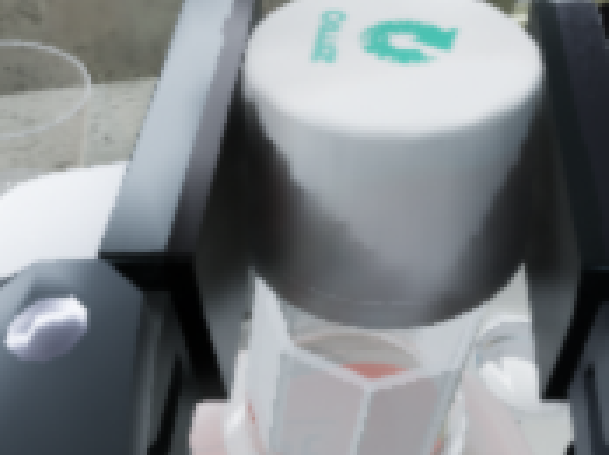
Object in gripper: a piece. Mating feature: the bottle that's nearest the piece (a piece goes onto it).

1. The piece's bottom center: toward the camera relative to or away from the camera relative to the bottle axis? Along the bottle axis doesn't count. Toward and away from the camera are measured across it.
Away
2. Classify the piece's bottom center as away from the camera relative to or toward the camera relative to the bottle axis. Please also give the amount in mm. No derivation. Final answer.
3 mm away
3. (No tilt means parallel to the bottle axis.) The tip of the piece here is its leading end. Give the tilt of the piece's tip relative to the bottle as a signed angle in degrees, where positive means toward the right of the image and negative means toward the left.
+8°
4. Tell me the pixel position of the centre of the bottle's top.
(375, 291)
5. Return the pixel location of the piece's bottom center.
(389, 220)
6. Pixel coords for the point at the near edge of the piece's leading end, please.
(363, 332)
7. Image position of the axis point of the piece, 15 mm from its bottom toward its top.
(394, 114)
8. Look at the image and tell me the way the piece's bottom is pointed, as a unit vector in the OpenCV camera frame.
[-0.08, 0.83, 0.56]
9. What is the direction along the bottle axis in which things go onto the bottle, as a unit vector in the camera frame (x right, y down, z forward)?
[-0.21, 0.81, 0.55]
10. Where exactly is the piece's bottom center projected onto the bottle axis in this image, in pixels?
(387, 240)
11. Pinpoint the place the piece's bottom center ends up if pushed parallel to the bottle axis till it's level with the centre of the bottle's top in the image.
(377, 270)
